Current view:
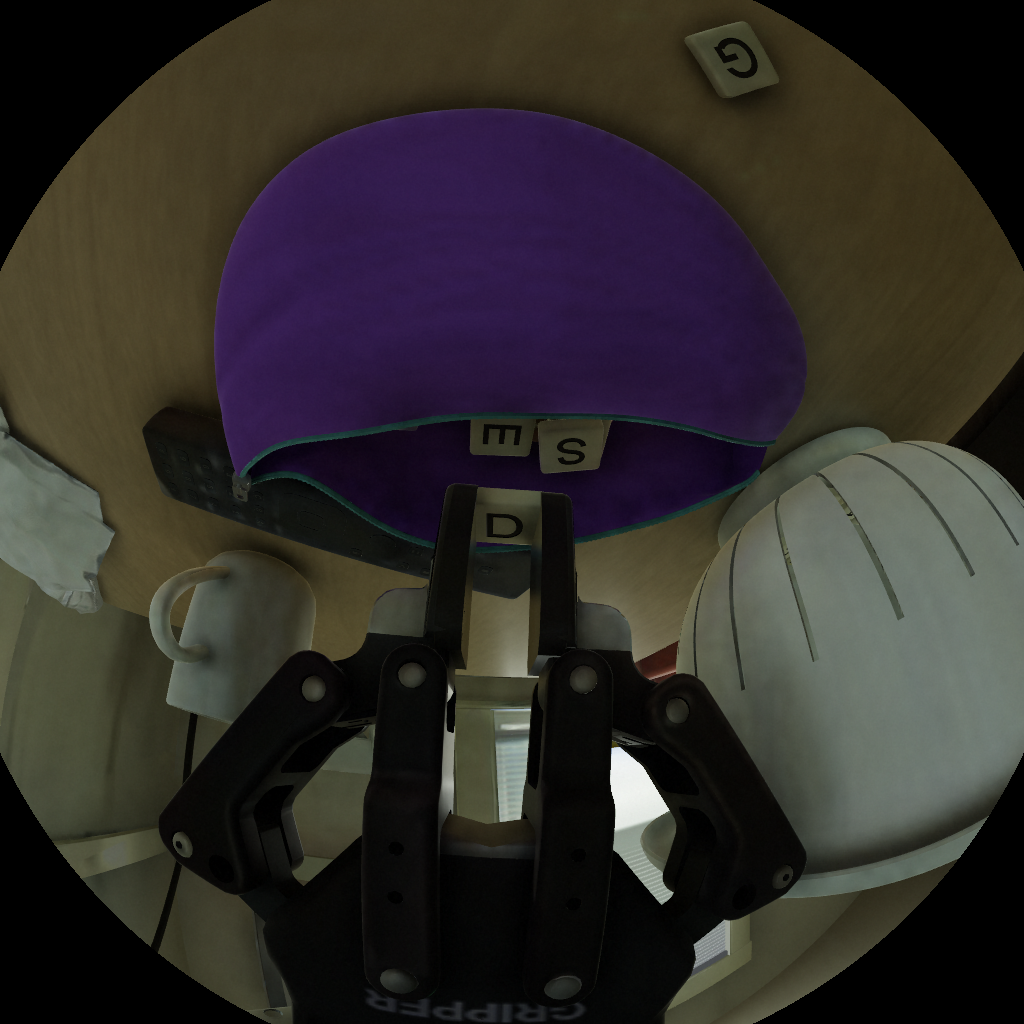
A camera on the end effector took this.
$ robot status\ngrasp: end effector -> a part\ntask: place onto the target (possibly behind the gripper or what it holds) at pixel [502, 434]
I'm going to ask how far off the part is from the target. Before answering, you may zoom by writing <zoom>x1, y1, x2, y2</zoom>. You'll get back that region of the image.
<zoom>410, 420, 590, 600</zoom>
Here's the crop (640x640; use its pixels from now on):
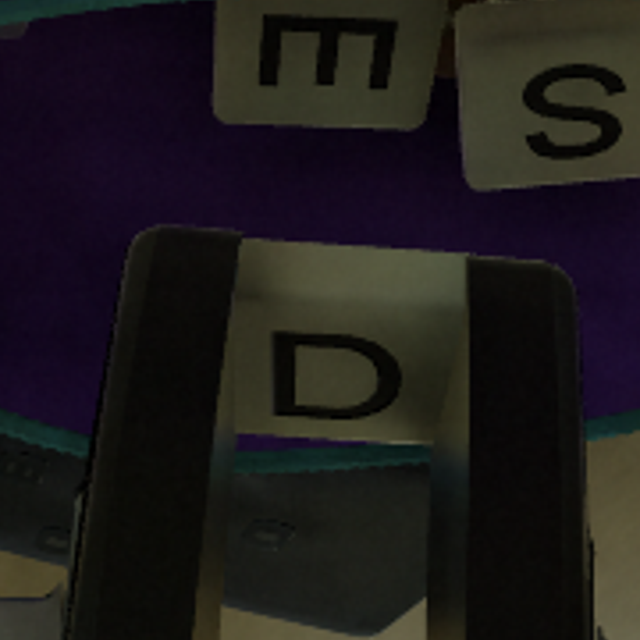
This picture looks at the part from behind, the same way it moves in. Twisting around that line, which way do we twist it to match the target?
Clockwise.
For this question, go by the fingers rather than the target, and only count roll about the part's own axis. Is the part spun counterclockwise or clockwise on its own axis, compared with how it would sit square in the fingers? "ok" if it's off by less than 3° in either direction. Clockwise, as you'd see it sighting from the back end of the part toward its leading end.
ok
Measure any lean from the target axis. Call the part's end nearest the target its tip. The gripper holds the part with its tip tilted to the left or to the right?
The tip is tilted to the right.
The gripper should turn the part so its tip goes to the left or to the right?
So the tip goes to the left.
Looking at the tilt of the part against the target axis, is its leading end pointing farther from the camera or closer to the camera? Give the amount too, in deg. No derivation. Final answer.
1.7° closer
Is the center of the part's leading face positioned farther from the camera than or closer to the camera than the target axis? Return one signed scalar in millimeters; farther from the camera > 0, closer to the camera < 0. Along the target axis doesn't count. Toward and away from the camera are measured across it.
1.6
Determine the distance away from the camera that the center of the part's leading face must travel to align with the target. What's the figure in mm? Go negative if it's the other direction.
-1.6
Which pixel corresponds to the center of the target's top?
(327, 52)
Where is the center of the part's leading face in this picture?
(342, 321)
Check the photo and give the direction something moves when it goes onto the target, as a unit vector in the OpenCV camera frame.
[-0.05, -0.81, 0.59]
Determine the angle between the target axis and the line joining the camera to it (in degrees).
42.4
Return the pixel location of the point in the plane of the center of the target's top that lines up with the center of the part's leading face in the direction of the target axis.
(330, 66)
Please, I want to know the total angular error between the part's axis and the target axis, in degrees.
5.2
